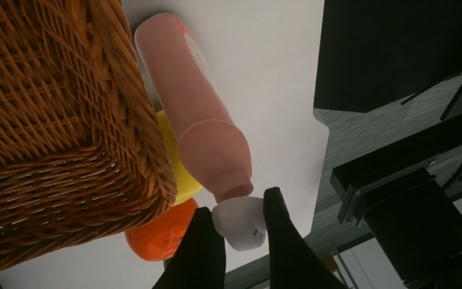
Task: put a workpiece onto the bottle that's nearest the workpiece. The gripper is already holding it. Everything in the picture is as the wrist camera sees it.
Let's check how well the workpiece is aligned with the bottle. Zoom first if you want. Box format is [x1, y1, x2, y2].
[190, 169, 310, 289]
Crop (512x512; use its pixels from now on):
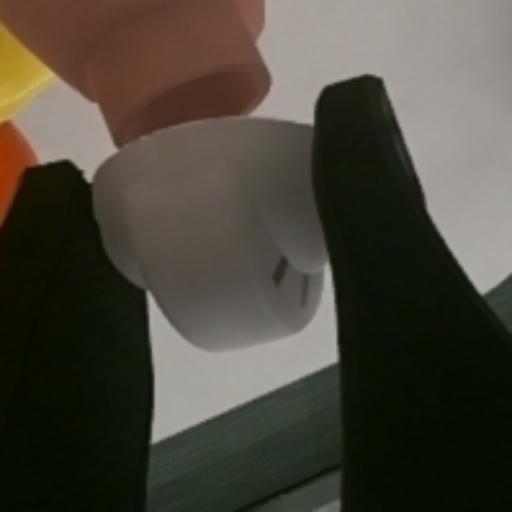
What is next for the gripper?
Swing the workpiece's rear end 15.8° to the right, pivoting on its leading end. Move the workpiece 2 mm toward the viewer. Then push it straight on.
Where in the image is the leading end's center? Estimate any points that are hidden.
(219, 166)
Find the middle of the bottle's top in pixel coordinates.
(193, 111)
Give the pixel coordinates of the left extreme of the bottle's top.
(114, 146)
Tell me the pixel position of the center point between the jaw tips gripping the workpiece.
(227, 192)
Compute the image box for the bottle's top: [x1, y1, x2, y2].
[113, 62, 272, 156]
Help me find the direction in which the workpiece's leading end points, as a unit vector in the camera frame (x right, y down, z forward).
[-0.10, -0.85, 0.52]
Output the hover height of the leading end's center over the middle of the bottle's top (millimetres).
6
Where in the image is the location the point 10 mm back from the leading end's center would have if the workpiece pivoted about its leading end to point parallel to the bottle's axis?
(255, 247)
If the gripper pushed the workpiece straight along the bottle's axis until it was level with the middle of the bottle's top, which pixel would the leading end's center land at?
(197, 116)
